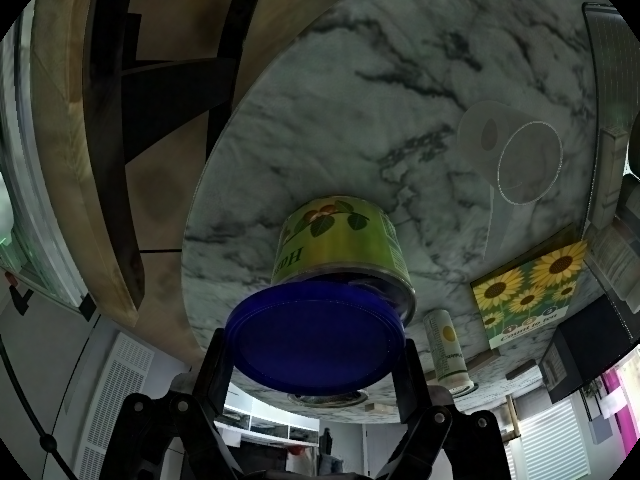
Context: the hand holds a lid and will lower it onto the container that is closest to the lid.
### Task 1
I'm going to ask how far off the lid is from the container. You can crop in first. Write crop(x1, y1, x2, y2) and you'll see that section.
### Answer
crop(120, 120, 480, 480)
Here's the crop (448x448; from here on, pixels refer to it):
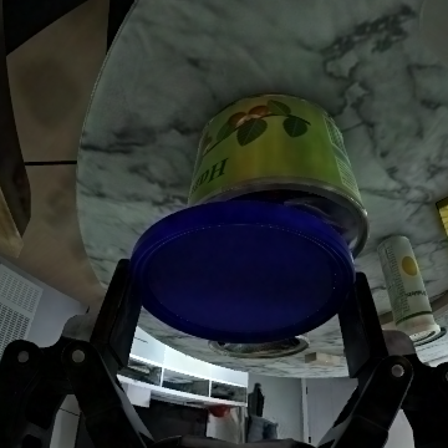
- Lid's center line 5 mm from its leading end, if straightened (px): x=240, y=294
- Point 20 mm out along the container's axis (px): x=278, y=288
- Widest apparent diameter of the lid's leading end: 221 px
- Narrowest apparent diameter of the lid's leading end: 131 px
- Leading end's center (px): x=241, y=283
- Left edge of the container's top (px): x=181, y=247
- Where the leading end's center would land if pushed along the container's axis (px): x=242, y=240
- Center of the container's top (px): x=276, y=247
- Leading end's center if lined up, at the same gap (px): x=278, y=289
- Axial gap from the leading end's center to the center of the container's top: 20.3 mm
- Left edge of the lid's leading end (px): x=134, y=279
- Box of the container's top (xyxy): [180, 180, 370, 289]
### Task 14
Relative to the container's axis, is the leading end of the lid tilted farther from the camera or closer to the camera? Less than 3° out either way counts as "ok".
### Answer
Farther
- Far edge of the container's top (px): x=273, y=289
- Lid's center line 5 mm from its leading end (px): x=241, y=293
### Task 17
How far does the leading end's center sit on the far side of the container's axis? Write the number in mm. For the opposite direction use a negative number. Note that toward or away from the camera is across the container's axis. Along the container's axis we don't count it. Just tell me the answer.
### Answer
-5.9
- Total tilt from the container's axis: 8°
